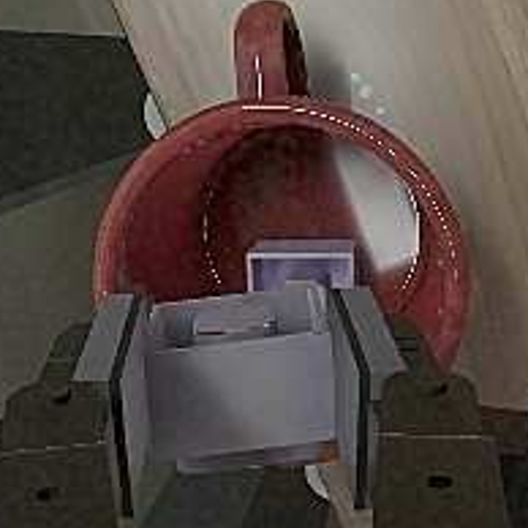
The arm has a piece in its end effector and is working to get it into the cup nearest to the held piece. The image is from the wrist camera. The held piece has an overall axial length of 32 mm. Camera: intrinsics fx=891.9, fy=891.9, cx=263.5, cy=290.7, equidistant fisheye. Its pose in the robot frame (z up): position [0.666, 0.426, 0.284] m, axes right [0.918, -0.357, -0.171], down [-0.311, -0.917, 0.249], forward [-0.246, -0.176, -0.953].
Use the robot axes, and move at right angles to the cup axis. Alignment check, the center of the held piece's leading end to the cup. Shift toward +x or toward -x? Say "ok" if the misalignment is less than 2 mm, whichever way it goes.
ok

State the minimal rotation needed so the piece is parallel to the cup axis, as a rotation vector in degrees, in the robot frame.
[-4, -11, 0]

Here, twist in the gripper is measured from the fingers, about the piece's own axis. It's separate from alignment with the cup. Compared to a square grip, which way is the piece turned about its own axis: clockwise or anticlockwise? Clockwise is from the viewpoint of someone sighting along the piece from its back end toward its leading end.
Anticlockwise

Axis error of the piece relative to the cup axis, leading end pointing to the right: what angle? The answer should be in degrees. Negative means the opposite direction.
-12

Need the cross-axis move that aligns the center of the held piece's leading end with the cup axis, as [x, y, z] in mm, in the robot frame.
[1.1, -0.1, 0.0]
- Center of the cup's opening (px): (275, 291)
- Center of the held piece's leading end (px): (239, 340)
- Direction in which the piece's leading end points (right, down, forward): [-0.04, -0.25, 0.97]
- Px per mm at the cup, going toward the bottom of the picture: 4.0
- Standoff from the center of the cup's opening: 37.6 mm
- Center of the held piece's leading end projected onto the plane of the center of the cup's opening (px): (270, 293)
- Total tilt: 12 deg
